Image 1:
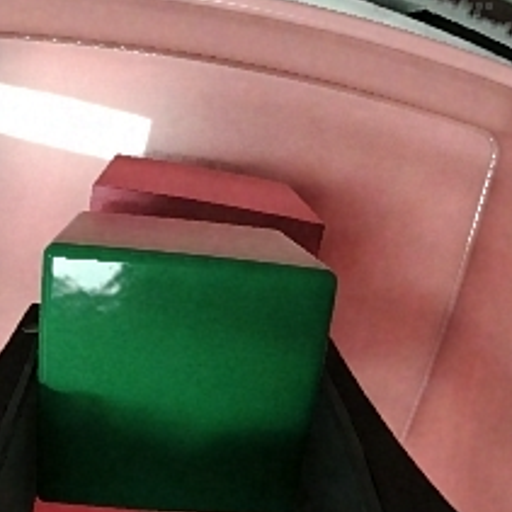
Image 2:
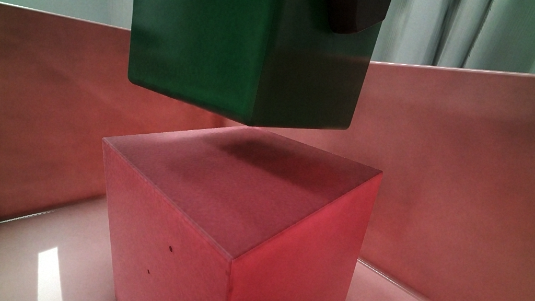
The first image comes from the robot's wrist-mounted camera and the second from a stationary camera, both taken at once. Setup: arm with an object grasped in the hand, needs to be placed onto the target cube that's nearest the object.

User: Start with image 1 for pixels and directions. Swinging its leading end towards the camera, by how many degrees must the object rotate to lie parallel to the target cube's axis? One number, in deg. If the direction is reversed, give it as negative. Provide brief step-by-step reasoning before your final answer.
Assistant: If it were straight, the object would be seen about 22° from end-on
It's seen about 16° from end-on
Its back end leans 22 - 16 = 6° closer to the camera, so its leading end points farther from the camera
So: +6
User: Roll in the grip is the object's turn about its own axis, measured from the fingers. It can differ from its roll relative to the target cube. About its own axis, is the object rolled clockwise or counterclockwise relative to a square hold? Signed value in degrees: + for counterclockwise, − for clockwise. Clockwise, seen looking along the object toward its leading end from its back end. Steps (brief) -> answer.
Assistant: Across its leading end, its midline runs from (70, 309) to (268, 326)
Square in the fingers, that would run from (71, 308) to (268, 327)
So it's rolled about 0°
So: 0
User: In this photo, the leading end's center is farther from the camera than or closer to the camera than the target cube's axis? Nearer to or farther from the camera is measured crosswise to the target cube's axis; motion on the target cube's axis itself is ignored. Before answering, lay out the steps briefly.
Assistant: Image 1: leading end at (170, 317), target cube at (190, 311)
Image 2: leading end at (245, 109), target cube at (247, 153)
Let g be the gap along the axis, d the offset away from image 1's camera, and s the offset to the right in image 1
s ≈ -5.0 mm
In image 1 it looks 1.1 mm out along the axis: 0.36 g + 0.93 d + 0.04 s = 1.1
In image 2 it looks 13.3 mm out along the axis: 0.95 g - 0.27 d - 0.18 s = 13.3
Solving: g = 12.1 mm, d = -3.3 mm
So: closer
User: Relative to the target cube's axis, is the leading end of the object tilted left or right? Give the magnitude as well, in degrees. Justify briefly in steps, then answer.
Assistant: Leading end at (170, 317)
30 mm back along its center line: (175, 359)
If it were straight, that would be at (170, 372)
The difference has a component of 5.9 px right
At about 5.04 px/mm, that's 5.9 / 5.04 = 1.2 mm
Its back end leans asin(1.2 / 30) = 2° that way, so its leading end points left
So: left, 2°
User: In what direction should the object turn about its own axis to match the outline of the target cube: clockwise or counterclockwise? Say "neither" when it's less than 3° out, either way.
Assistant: clockwise
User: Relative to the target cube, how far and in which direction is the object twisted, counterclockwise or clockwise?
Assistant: It's twisted 4° counterclockwise.
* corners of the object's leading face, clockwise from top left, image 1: (77, 210), (282, 230), (253, 415), (66, 400)
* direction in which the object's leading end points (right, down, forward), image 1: [-0.02, -0.36, 0.93]
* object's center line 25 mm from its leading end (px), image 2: (263, 19)
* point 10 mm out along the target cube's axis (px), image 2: (251, 120)
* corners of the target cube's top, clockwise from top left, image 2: (98, 134), (251, 124), (385, 171), (232, 260)
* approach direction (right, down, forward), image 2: [-0.14, 0.94, 0.30]
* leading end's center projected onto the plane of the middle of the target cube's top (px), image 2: (241, 147)
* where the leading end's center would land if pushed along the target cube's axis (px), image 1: (170, 300)
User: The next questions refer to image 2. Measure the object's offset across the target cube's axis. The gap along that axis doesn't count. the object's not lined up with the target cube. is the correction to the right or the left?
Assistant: to the right
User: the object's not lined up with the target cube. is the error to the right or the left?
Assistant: to the left
